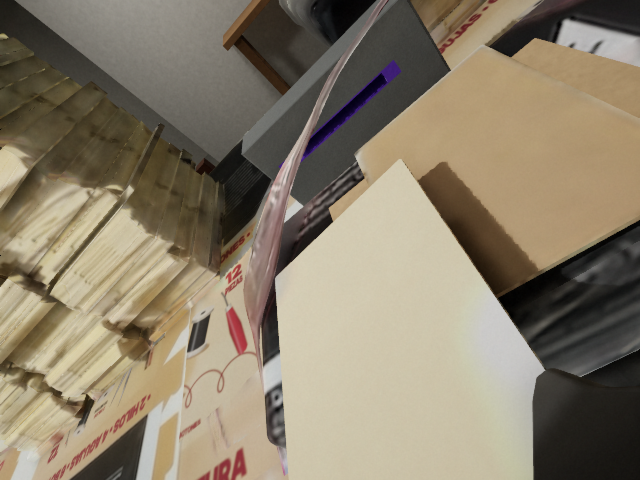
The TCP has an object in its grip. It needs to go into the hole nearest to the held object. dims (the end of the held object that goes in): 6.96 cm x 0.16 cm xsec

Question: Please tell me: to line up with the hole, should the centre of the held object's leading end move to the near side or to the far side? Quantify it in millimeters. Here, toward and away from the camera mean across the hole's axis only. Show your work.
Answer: Leading end at x=332, y=224, hole at x=335, y=122
Gap along the axis ≈ 104.5 mm
Pushed straight in, it lands at x=305, y=121
Its miss has a component of 11.4 px to the near side
Scale that way ≈ 1.58 px/mm
Offset = 11.4 / 1.58 = 7.2 mm
Answer: far side, 7.2 mm
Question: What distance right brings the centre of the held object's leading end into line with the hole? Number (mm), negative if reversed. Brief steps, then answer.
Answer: Leading end at x=332, y=224, hole at x=335, y=122
Gap along the axis ≈ 104.5 mm
Pushed straight in, it lands at x=305, y=121
Its miss has a component of 28.4 px left
Scale that way ≈ 1.65 px/mm
Offset = 28.4 / 1.65 = 17.2 mm
Answer: 17.2
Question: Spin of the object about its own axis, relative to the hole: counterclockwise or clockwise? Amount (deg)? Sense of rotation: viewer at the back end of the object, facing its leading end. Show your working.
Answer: Across its leading end, its midline runs from x=276, y=277 to x=401, y=159
Matched to the hole, that would run from x=269, y=274 to x=407, y=165
So it's rolled about 6° counterclockwise
Answer: counterclockwise, 6°
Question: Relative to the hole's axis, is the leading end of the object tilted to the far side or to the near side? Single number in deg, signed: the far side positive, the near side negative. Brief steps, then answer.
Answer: Leading end at x=332, y=224
50 mm back along its center line: x=363, y=335
If it were straight, that would be at x=361, y=334
The difference has a component of 1.5 px to the far side
At about 2.14 px/mm, that's 1.5 / 2.14 = 0.7 mm
Its back end leans asin(0.7 / 50) = 1° that way, so its leading end points to the near side
Answer: -1
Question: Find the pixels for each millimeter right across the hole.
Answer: 1.6
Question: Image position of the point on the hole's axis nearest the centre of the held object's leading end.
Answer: x=379, y=223
